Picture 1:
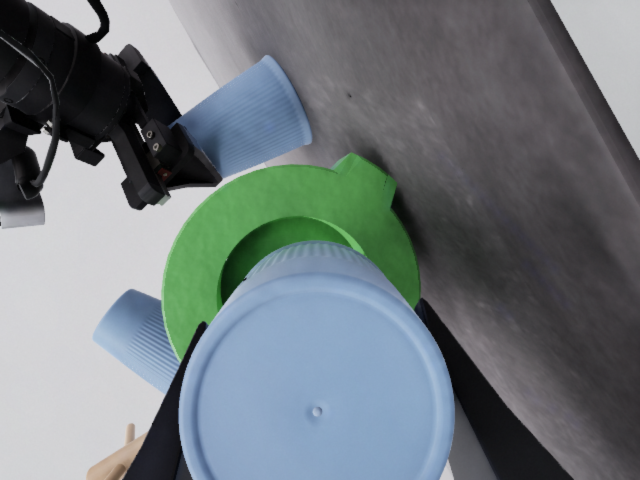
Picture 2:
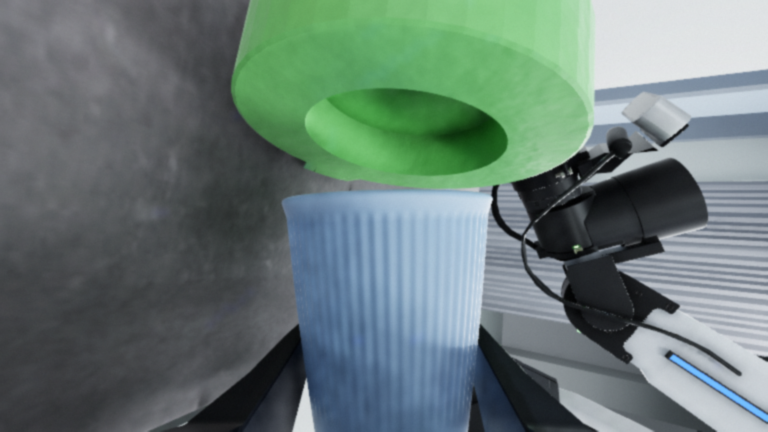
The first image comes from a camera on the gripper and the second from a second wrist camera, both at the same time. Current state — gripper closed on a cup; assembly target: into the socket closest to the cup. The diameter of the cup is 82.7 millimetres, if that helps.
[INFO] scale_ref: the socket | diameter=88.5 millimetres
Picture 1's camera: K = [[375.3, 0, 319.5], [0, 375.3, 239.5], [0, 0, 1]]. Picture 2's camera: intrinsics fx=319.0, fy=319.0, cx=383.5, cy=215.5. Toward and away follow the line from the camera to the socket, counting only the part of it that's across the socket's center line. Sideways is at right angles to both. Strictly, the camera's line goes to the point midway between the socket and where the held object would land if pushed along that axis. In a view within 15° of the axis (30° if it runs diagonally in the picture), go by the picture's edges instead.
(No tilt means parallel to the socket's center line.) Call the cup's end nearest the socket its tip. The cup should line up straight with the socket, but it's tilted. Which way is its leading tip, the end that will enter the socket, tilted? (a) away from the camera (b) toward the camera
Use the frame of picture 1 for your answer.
a

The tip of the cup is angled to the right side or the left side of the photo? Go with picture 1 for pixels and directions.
It is angled to the right side.

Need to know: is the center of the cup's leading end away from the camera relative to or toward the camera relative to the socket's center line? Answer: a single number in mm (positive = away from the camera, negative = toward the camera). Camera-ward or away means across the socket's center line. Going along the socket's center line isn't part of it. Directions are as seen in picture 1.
+9.8
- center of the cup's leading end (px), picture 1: (315, 325)
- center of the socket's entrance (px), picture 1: (298, 296)
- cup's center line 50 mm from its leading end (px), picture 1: (316, 349)
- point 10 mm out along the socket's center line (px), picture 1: (301, 300)
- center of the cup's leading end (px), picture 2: (386, 199)
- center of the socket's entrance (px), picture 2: (403, 144)
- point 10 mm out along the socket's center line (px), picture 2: (401, 165)
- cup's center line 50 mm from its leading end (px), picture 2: (388, 322)
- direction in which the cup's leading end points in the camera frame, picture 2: [-0.02, -1.00, 0.03]
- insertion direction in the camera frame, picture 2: [0.13, -0.98, 0.17]
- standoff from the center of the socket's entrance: 28.6 mm
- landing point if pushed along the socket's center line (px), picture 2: (395, 135)
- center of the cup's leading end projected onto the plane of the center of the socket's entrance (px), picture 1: (307, 310)
